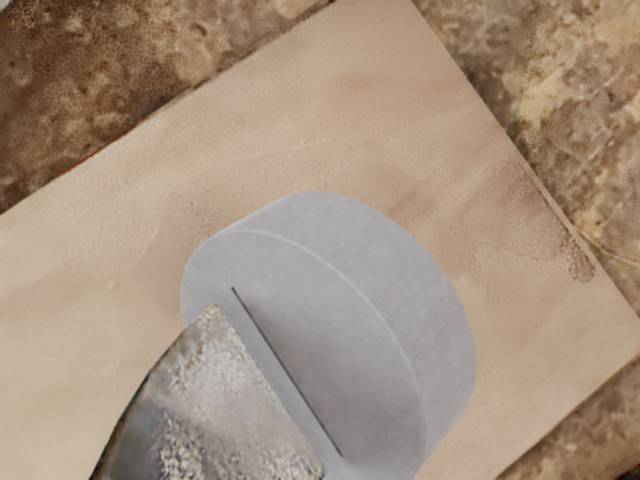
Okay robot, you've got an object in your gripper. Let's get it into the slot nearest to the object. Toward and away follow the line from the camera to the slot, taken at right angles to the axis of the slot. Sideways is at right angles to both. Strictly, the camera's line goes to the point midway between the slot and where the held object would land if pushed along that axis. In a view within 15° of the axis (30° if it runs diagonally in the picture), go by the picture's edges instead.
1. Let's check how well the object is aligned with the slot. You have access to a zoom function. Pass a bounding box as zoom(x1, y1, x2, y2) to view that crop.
zoom(120, 110, 490, 480)
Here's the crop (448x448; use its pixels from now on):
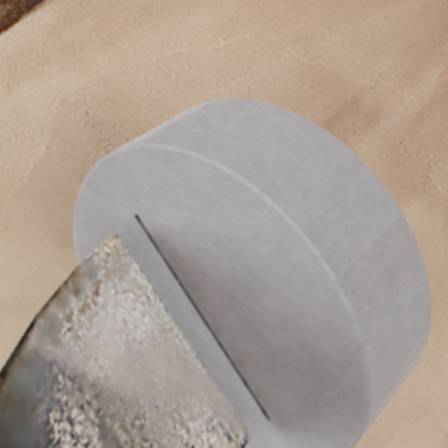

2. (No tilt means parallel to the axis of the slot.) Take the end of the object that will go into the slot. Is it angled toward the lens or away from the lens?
Away from the lens

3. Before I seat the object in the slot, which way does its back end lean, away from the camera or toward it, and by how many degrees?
Toward the camera, by 15 degrees.

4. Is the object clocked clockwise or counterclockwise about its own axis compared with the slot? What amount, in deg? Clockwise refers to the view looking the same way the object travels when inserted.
0 deg

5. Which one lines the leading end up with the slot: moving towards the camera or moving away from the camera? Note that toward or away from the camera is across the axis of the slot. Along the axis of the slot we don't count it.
Towards

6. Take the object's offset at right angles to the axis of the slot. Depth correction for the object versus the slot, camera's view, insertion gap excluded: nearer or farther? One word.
nearer
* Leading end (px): (183, 336)
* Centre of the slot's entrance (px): (202, 317)
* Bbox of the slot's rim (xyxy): [134, 215, 270, 420]
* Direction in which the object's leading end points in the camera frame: [0.42, -0.30, 0.85]
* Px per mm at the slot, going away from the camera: 1.7
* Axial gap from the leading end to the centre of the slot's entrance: 8.6 mm
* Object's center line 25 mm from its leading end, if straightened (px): (130, 381)
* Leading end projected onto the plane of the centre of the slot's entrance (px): (200, 321)
